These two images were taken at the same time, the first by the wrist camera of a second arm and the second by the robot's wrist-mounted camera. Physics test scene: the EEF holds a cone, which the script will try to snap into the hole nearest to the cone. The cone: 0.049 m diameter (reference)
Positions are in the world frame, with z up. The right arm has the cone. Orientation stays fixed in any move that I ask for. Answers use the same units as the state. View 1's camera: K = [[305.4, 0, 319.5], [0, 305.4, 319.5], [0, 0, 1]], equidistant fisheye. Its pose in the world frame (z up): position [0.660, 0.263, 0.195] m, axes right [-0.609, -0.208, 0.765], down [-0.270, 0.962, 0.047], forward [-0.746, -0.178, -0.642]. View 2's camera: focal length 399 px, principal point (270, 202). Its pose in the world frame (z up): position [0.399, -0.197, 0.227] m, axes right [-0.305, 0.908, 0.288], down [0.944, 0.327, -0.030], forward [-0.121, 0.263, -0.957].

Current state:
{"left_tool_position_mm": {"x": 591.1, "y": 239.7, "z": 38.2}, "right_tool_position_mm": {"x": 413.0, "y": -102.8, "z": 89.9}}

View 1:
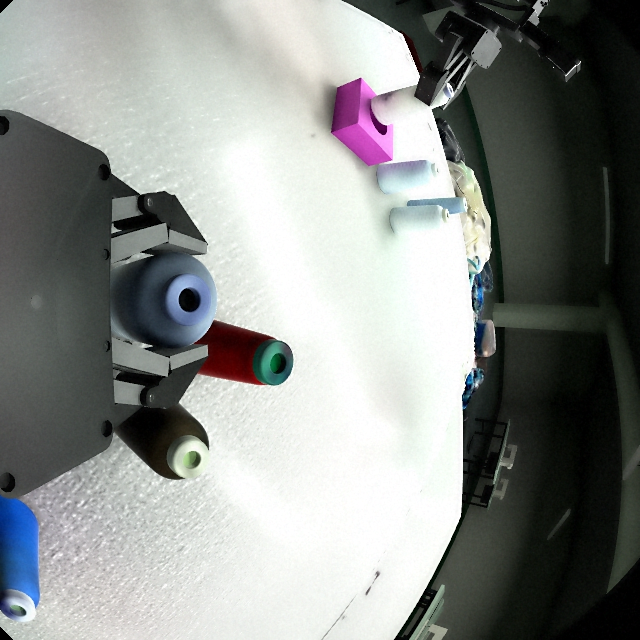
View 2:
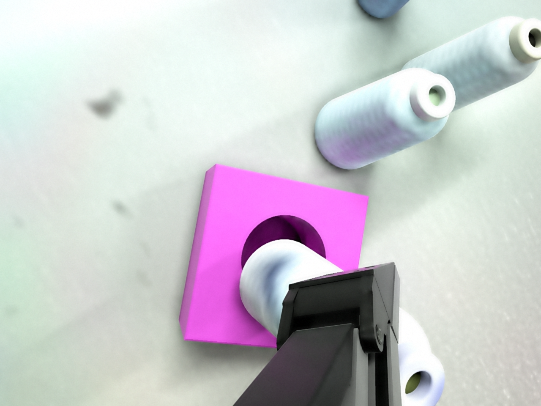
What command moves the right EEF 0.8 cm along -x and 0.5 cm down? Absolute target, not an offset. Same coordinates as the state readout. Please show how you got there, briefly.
Now at {"x": 413.0, "y": -102.8, "z": 89.9}
Move by {"x": -8.0, "y": 0.0, "z": -5.0}
x: 413.0 - 8.0 = 405.0
y: -102.8 + 0.0 = -102.8
z: 89.9 - 5.0 = 84.9
So: {"x": 405.0, "y": -102.8, "z": 84.9}

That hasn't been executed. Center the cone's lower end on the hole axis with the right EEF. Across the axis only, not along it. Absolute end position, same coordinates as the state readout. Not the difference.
{"x": 400.6, "y": -100.2, "z": 89.9}
